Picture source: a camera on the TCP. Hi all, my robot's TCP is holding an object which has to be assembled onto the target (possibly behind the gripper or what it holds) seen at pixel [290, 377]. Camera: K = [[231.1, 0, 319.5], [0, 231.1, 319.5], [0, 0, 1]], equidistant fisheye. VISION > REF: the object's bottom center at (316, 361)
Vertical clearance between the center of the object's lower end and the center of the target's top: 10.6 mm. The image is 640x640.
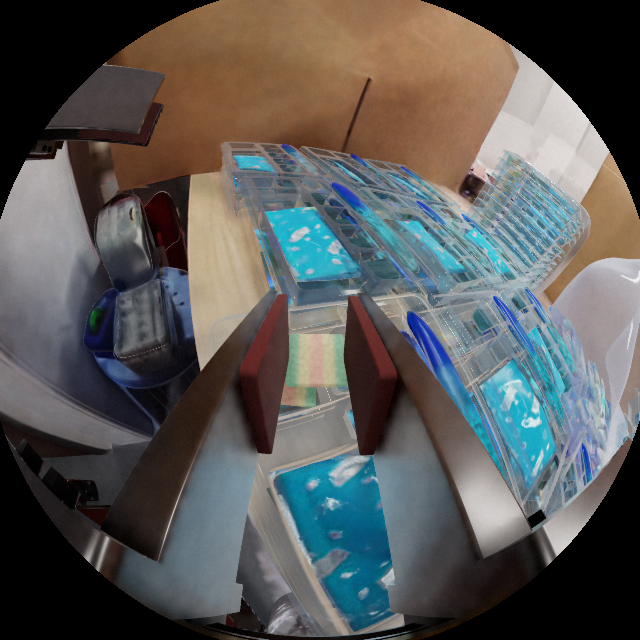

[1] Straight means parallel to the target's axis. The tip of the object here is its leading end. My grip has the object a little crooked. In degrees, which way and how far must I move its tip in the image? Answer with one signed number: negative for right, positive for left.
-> 13.0°

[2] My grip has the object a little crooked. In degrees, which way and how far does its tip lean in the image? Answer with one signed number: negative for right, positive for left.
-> -13.0°

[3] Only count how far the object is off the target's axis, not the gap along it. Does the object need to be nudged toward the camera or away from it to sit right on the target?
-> Toward it

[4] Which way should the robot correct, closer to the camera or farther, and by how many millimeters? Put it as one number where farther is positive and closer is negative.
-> -5.2 mm

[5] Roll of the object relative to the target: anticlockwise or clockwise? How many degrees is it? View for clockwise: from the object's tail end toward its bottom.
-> 1.2° anticlockwise

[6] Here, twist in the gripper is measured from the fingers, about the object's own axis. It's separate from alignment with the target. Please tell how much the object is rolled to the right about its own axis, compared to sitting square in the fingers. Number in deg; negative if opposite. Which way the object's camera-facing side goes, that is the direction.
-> +1.4
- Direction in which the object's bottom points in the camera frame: [-0.04, 0.69, 0.73]
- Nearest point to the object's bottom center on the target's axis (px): (294, 365)
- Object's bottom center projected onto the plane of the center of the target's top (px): (310, 372)
